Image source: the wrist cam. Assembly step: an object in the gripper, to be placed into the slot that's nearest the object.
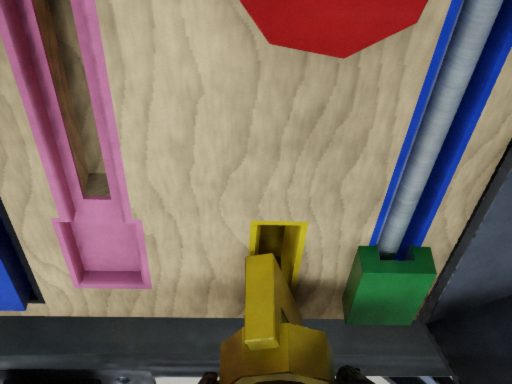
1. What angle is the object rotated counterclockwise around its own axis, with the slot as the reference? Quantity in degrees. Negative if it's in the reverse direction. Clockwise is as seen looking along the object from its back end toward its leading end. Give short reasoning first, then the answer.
Across its leading end, its midline runs from [263, 290] to [289, 287]
Matched to the slot, that would run from [262, 288] to [289, 289]
So it's rolled about 18° counterclockwise
Answer: 18

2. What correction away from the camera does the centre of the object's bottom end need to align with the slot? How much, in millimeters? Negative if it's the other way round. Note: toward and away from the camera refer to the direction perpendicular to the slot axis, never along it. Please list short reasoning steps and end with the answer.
Leading end at [275, 288], slot at [273, 270]
Gap along the axis ≈ 1.8 mm
Pushed straight in, it lands at [275, 282]
Its miss has a component of 12.1 px away from the camera
Scale that way ≈ 2.02 px/mm
Offset = 12.1 / 2.02 = 6.0 mm
Answer: -6.0

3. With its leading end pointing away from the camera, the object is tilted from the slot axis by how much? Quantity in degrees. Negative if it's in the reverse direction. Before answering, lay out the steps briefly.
If it were straight, the object would be seen about 60° from end-on
It's seen about 62° from end-on
Its back end leans 62 - 60 = 2° away from the camera, so its leading end points toward the camera
Answer: -2

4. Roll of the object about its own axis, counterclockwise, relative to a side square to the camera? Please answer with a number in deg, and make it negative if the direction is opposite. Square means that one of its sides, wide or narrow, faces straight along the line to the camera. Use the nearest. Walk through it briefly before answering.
Across its leading end, its midline runs from [263, 290] to [289, 287]
Square to the camera, that would run from [262, 288] to [289, 288]
So it's rolled about 13° counterclockwise
Answer: 13
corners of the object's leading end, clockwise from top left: [244, 255], [273, 252], [302, 316], [278, 319]
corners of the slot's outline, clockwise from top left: [258, 225], [299, 226], [284, 307], [251, 307]
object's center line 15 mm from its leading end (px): [277, 342]
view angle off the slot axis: 58°
